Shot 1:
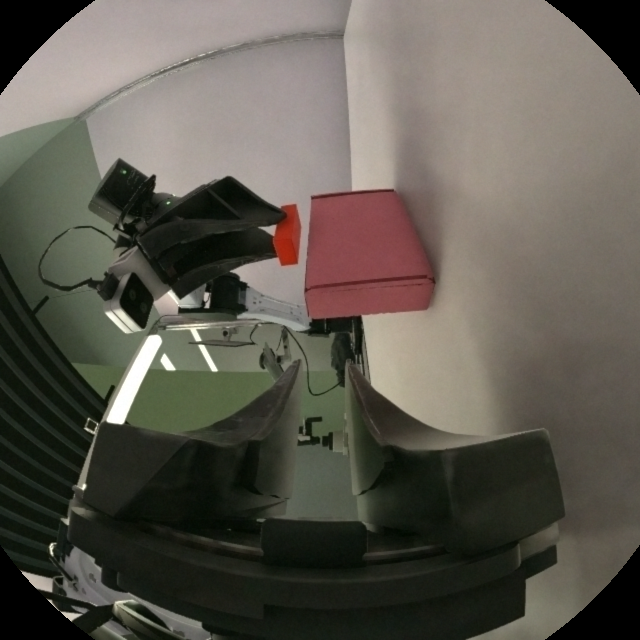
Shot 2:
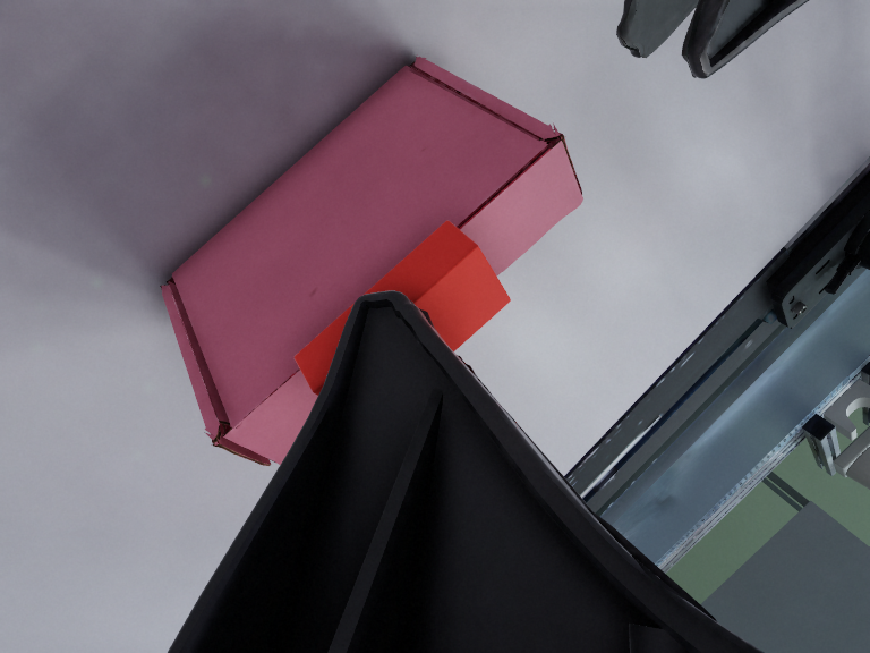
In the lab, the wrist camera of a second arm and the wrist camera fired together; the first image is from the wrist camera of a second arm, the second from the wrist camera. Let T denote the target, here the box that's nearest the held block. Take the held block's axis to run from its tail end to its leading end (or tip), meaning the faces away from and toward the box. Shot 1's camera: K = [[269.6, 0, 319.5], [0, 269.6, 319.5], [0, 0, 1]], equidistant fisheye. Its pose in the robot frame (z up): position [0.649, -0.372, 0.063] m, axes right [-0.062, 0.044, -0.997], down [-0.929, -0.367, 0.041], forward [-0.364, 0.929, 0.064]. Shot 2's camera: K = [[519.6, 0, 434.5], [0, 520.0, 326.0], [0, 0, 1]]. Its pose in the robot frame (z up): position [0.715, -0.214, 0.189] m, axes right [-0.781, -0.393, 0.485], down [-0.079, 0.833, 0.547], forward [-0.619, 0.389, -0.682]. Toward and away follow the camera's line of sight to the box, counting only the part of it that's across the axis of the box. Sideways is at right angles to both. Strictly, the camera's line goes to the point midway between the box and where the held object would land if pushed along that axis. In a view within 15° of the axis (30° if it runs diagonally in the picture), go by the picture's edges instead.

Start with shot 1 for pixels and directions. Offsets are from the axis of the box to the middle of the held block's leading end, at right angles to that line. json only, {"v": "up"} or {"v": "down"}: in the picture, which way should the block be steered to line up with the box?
{"v": "down"}
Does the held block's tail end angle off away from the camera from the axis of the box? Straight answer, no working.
Yes
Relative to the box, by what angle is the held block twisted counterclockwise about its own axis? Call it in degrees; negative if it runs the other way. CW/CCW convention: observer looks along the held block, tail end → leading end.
-0.1
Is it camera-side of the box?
Yes.
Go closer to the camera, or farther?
Farther.
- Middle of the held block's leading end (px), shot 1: (297, 232)
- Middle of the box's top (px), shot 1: (309, 246)
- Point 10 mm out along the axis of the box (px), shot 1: (297, 247)
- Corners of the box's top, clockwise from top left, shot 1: (310, 197), (313, 219), (308, 318), (304, 293)
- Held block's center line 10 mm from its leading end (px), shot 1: (284, 233)
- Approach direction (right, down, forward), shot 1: [1.00, -0.04, -0.06]
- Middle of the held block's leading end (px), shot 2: (394, 312)
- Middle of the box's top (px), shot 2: (413, 310)
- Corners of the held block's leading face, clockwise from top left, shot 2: (291, 356), (447, 218), (483, 274), (348, 395)
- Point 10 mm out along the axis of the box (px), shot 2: (430, 329)
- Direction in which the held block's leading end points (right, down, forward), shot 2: [-0.51, -0.57, 0.64]
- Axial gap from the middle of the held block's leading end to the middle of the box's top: 8.7 mm
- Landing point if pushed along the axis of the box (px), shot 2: (380, 295)
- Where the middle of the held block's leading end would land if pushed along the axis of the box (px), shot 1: (308, 231)
